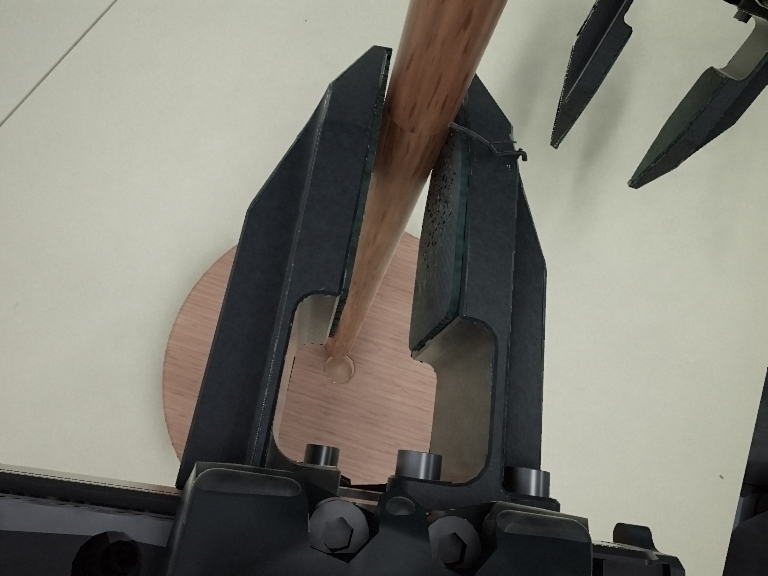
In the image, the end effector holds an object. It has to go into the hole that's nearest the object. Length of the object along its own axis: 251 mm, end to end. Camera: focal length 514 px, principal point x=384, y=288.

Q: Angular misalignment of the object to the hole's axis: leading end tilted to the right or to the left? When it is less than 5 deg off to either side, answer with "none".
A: none
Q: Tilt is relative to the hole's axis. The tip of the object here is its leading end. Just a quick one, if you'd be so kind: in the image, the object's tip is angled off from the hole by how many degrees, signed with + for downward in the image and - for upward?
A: +4°
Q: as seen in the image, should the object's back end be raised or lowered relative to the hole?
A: it should be lowered.
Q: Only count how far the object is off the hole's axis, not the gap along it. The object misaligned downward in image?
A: No
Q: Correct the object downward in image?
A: Yes
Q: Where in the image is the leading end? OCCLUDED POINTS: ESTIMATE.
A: x=337, y=345
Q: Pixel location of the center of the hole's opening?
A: x=339, y=368
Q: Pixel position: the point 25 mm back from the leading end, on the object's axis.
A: x=343, y=328
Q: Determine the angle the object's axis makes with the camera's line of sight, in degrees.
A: 16
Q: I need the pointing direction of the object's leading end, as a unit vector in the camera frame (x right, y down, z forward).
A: [-0.17, 0.36, 0.92]
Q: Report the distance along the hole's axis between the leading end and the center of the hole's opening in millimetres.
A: Unclear from nearly end-on: roughly 0 to 15 mm. A side view would help.
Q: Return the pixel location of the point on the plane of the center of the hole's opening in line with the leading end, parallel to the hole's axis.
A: x=337, y=346
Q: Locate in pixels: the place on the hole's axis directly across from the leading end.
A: x=339, y=367
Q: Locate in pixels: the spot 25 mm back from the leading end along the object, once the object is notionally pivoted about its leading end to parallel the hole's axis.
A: x=341, y=333
